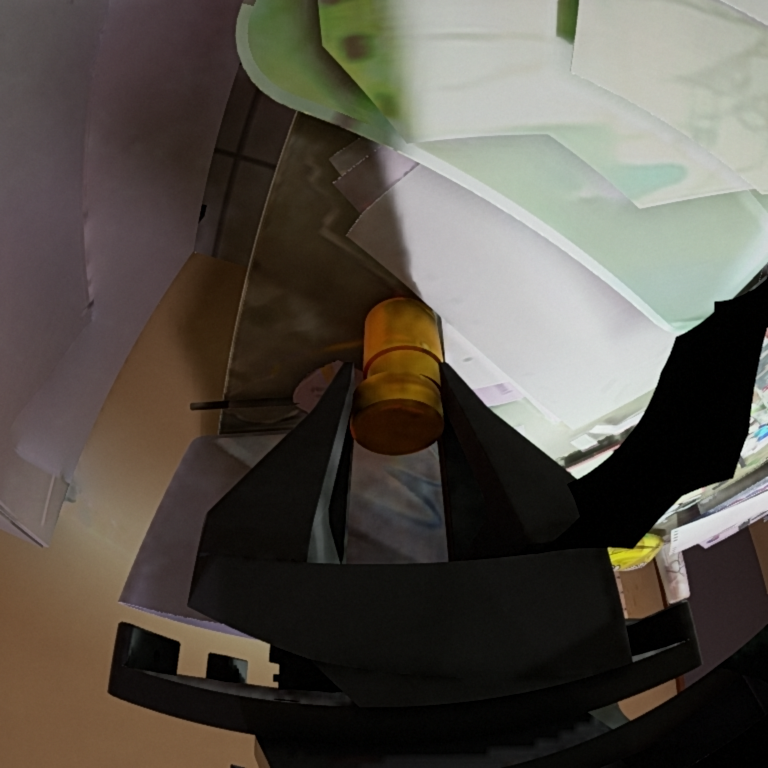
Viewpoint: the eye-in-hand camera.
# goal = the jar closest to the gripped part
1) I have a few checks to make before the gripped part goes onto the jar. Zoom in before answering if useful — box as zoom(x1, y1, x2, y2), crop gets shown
zoom(260, 320, 430, 490)
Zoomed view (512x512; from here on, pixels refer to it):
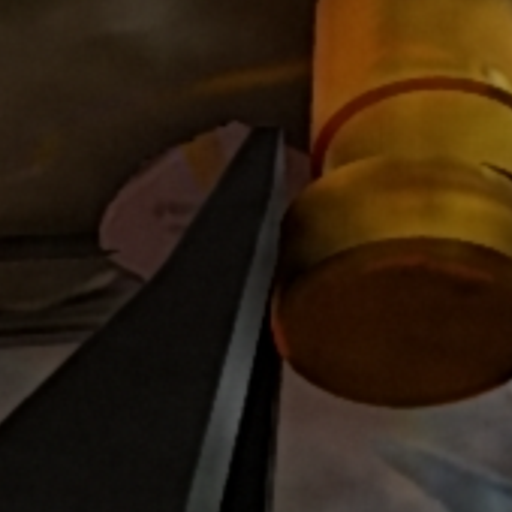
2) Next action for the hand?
Swing the gripped part's tail end 4° away from the viewer, pivoting on its leading end. Move the gripped part 3.0 mm to the right. Then guide it straight on.
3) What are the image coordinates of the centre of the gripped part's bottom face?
(410, 249)
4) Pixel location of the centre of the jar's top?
(437, 236)
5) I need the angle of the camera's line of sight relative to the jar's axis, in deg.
52°
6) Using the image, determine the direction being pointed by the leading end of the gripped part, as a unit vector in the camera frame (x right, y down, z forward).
[-0.02, -0.71, 0.70]
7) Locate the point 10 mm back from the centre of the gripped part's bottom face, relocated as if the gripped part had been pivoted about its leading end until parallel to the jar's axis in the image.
(413, 328)
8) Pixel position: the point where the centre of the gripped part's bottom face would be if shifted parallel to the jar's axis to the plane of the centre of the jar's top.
(409, 240)
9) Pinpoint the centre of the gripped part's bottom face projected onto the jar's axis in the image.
(438, 245)
